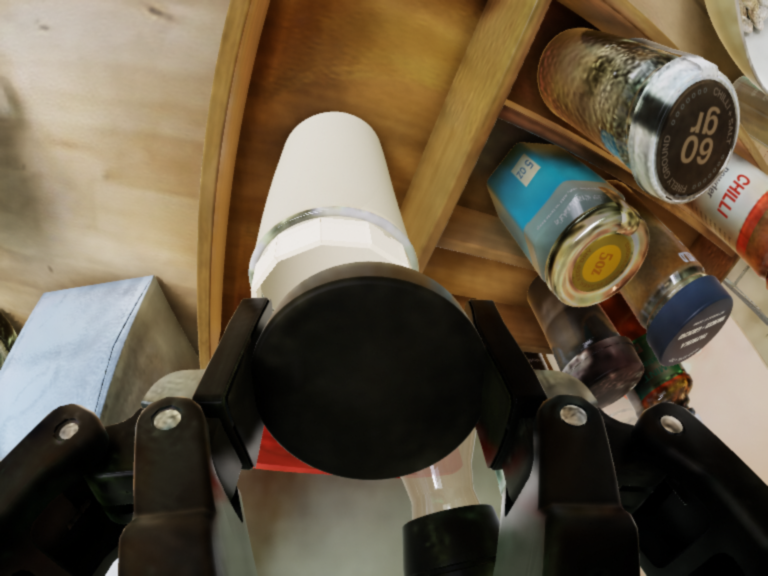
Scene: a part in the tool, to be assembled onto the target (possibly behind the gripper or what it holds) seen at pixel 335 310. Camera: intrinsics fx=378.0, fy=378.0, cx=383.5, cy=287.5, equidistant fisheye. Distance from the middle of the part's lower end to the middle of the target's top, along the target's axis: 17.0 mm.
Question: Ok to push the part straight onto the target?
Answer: No. Swing the part's back end 4° to the right and 25° further from the camera, pivoting on its leading end. Move the part 7 mm to the left and 2 mm nearer to the camera. Then push it straight on.
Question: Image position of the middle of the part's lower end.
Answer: (369, 366)
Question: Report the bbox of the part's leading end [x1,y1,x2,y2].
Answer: [261, 261, 475, 447]
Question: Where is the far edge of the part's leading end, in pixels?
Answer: (373, 448)
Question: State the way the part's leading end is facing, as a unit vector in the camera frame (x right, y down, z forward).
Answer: [-0.05, -0.29, 0.96]
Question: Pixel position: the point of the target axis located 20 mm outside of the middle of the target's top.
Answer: (340, 373)
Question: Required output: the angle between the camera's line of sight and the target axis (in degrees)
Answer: 45°
